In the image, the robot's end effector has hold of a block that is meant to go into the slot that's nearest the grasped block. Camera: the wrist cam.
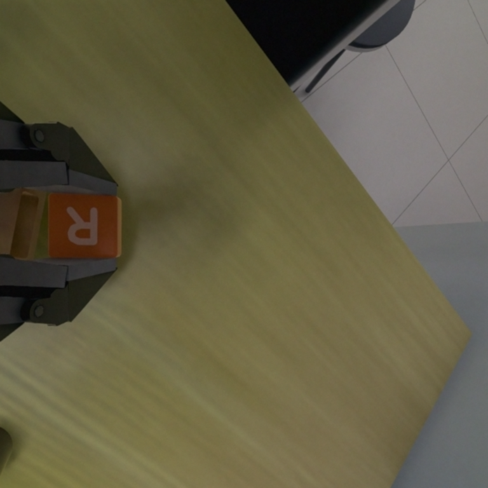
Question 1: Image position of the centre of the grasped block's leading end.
[52, 225]
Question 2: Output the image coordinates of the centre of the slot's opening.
[24, 225]
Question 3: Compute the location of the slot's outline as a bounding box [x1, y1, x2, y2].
[8, 190, 39, 258]
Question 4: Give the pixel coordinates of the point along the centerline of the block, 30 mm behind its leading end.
[117, 227]
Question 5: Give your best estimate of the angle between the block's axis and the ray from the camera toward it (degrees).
70.8 deg
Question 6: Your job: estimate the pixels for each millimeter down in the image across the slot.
2.1
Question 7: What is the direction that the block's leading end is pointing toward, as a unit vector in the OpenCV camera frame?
[-0.98, -0.01, -0.21]
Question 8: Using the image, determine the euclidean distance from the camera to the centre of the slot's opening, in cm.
18.9 cm
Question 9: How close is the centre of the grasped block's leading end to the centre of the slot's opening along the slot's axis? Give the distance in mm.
12.8 mm
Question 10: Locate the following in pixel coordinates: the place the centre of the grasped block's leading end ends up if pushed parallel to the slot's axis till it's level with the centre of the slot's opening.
[25, 221]
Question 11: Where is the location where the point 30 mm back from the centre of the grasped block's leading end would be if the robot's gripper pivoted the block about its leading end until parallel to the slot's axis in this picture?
[115, 235]
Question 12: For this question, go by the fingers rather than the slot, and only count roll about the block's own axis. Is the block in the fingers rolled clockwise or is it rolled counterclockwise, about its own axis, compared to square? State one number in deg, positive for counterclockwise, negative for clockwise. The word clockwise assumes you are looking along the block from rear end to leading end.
-1.4
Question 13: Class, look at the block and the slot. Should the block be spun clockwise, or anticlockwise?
clockwise
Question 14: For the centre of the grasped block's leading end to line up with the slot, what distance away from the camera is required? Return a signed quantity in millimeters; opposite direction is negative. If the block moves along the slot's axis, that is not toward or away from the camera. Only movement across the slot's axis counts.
+0.5
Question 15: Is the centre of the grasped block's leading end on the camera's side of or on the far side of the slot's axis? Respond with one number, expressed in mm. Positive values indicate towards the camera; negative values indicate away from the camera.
+0.5
